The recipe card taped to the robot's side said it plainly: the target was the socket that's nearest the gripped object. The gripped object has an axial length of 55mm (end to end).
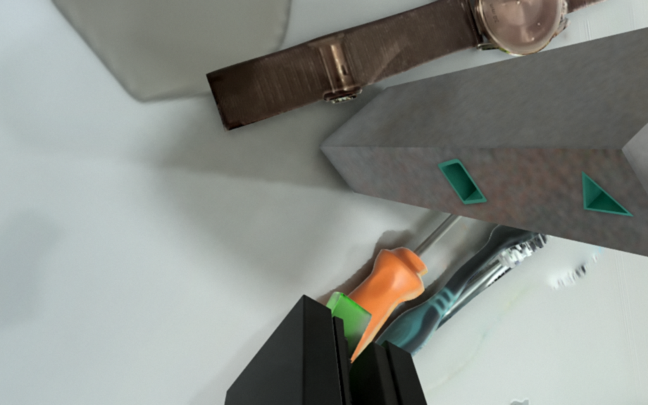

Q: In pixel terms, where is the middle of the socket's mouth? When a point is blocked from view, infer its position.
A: (461, 182)

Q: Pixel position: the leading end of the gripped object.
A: (353, 301)

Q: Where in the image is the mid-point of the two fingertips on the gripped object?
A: (318, 376)

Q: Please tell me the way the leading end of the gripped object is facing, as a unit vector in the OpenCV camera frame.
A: [0.48, -0.84, 0.26]

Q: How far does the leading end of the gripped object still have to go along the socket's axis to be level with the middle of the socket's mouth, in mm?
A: 36 mm

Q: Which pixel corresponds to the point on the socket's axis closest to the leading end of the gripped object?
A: (344, 291)

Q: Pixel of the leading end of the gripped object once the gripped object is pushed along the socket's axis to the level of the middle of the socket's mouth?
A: (469, 192)

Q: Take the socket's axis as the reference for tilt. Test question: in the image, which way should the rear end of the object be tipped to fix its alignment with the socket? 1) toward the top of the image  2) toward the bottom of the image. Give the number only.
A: 1

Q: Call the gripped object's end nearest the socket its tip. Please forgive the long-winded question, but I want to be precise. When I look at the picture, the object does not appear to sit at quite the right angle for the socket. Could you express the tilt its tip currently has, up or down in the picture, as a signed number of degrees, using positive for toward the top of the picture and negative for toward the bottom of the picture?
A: +19°

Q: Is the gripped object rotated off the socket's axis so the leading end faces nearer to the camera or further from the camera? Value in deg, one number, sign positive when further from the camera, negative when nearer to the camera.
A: 2

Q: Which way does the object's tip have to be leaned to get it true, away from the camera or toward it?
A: Toward
